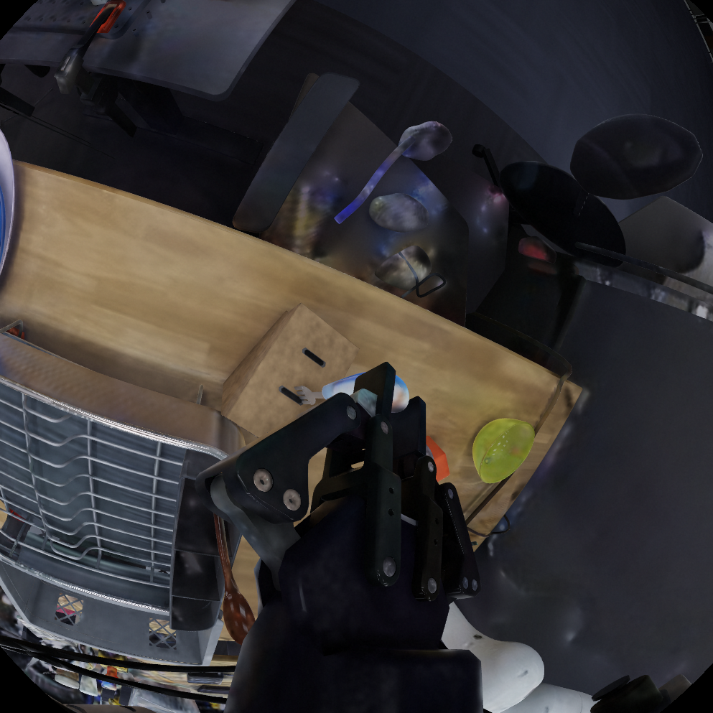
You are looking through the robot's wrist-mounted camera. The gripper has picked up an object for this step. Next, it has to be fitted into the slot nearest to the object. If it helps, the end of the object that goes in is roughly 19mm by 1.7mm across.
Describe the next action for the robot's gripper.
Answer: Twist the object 26.7° counterclockwise, as seen from its tail end. Shift the object 6.6 mm toward the camera. Then push it straight in.
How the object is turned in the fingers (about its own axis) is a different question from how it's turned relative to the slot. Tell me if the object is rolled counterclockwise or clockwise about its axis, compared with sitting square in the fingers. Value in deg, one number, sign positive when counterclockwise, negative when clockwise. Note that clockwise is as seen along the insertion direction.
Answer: -21.4
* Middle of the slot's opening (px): [291, 395]
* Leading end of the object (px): [298, 395]
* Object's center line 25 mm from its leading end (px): [309, 395]
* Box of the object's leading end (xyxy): [293, 386, 304, 404]
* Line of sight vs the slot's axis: 19.0°
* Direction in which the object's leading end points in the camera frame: [-0.54, 0.15, 0.83]
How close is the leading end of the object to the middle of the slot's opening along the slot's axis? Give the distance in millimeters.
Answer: Unclear from this far: about 0 to 20 mm. A closer look would help.
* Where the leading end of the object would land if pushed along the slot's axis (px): [298, 395]
